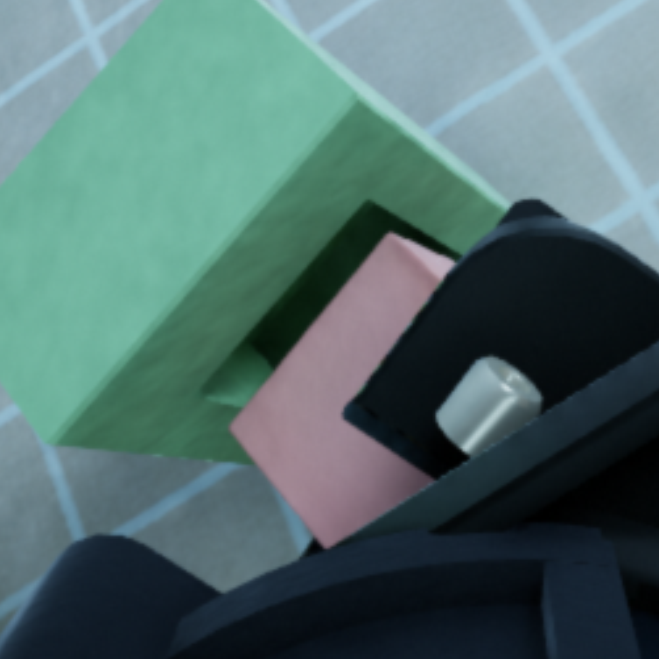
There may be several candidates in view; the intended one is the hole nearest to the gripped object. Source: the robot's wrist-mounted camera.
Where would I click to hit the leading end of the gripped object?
(368, 345)

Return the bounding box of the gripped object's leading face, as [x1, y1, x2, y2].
[223, 228, 490, 441]

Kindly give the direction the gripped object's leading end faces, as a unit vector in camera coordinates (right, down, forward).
[-0.67, -0.59, 0.46]

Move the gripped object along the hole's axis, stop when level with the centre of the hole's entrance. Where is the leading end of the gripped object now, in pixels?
(338, 314)

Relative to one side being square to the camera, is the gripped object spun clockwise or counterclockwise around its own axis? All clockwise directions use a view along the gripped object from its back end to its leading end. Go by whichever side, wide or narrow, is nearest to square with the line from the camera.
Counterclockwise

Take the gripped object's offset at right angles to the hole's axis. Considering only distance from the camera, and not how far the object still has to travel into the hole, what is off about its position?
It is too close to the camera

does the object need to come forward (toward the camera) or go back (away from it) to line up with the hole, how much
back, 1.7 mm

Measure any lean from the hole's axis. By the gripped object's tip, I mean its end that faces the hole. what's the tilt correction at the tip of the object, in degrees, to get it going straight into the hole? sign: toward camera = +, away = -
+2°

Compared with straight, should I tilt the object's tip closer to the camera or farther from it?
Closer to the camera.
